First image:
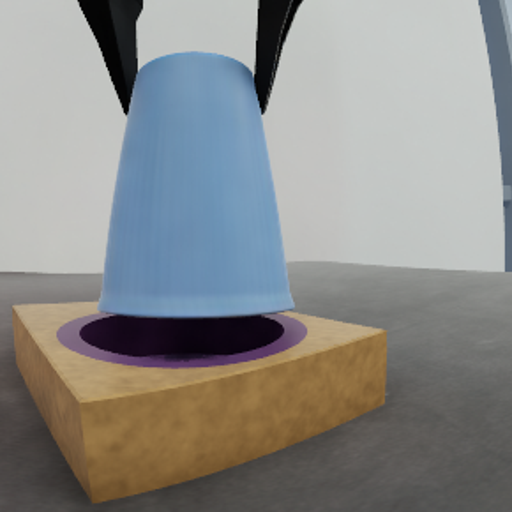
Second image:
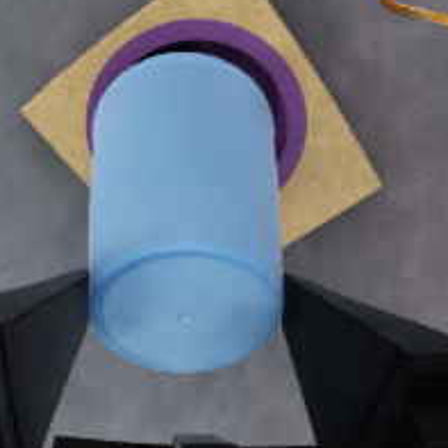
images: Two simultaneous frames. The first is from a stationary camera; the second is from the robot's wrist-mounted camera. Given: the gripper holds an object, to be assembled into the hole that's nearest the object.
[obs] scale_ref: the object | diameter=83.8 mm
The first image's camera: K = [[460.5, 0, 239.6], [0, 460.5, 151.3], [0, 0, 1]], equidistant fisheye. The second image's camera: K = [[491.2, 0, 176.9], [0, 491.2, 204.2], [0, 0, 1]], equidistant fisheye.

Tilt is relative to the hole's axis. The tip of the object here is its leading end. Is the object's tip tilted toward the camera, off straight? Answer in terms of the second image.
Yes.
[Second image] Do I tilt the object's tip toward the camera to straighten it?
No.
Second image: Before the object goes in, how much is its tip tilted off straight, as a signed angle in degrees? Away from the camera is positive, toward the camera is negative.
-7.8°
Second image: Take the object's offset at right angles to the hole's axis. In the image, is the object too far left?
Yes
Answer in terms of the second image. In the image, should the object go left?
No
